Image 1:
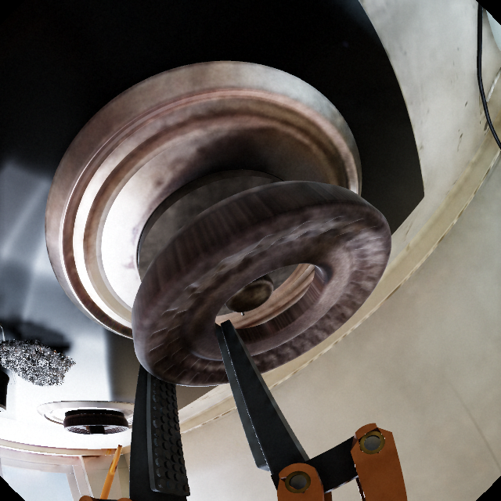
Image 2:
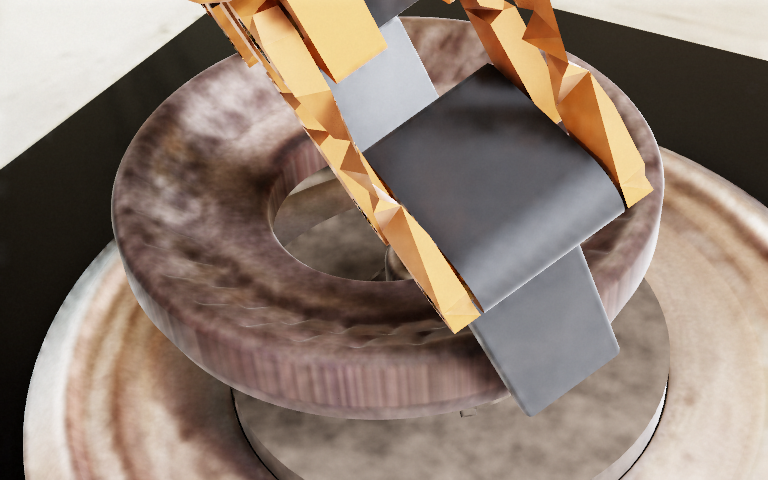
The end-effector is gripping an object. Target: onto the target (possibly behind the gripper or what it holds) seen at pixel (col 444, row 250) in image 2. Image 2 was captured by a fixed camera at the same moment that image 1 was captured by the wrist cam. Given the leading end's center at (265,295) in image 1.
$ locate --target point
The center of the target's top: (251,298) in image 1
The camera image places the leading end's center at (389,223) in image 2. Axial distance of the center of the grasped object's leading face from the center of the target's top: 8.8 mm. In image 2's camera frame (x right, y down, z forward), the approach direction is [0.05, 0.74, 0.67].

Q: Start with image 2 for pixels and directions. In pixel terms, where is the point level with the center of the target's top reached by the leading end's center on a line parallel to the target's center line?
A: (391,251)
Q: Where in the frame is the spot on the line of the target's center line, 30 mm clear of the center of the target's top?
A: (441,149)
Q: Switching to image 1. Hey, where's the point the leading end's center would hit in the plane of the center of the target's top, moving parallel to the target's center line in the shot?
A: (257,282)
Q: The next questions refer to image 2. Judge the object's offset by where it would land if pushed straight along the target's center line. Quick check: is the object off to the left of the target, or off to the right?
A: It's off to the left.
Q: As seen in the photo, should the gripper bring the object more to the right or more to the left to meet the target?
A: It should bring it more to the right.
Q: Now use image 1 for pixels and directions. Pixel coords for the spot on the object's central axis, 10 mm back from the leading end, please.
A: (275,312)
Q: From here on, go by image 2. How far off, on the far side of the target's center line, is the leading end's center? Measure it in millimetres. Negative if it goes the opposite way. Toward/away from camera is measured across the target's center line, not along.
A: 0.5
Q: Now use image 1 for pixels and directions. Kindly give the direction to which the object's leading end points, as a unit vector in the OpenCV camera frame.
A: [-0.39, -0.63, 0.67]
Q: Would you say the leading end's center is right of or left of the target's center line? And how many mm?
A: Right, 6.7 mm
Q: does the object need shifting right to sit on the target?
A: no
